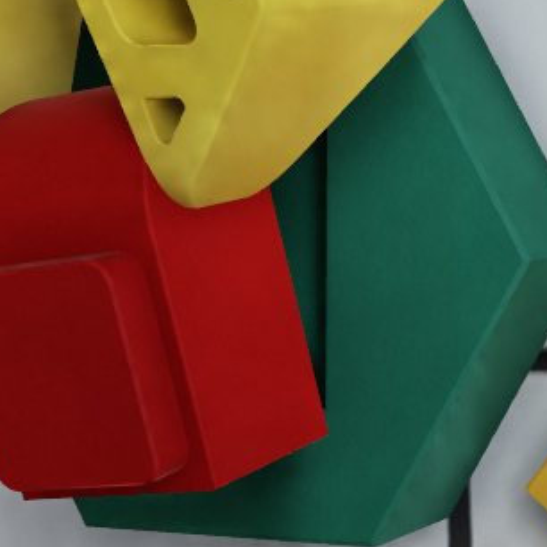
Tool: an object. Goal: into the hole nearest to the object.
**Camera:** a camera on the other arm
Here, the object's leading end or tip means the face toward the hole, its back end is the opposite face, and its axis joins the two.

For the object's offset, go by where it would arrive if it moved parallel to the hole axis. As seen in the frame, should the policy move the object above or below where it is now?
Above
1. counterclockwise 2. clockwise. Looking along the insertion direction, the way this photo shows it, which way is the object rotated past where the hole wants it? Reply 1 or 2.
1
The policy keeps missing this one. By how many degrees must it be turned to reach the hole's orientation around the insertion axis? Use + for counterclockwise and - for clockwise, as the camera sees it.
-8.2°
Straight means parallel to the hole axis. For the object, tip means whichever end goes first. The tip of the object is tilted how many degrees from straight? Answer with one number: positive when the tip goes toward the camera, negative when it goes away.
+8.8°
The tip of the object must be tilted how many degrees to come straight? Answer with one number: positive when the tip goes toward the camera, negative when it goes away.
-8.8°
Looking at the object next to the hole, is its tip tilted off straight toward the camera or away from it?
Its tip is tilted off toward the camera.
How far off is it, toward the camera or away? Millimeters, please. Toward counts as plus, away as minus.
+13.5 mm
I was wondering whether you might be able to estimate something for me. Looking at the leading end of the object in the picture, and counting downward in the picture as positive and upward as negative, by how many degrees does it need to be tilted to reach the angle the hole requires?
+9.9°
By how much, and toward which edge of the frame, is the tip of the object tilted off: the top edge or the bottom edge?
9.9° toward the top edge
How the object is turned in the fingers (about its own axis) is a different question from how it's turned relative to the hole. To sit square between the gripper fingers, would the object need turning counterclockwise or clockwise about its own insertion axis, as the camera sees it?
Clockwise
